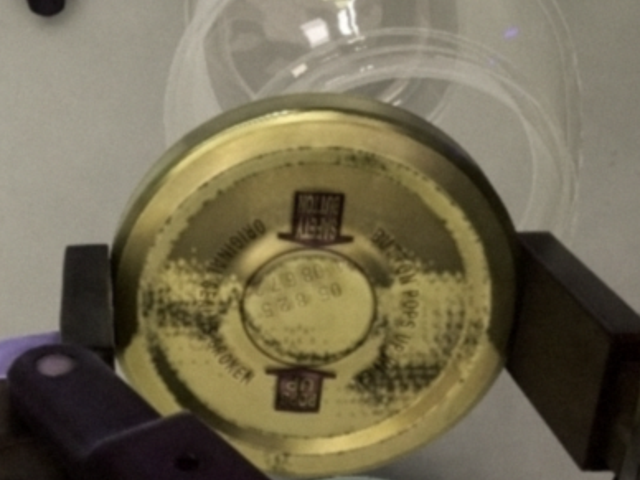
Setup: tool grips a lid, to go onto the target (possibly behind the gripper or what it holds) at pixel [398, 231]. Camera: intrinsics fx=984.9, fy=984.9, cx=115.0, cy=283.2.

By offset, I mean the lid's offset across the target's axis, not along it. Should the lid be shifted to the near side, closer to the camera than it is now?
Yes
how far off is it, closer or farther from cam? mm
farther, 2.5 mm
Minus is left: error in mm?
-17.0 mm
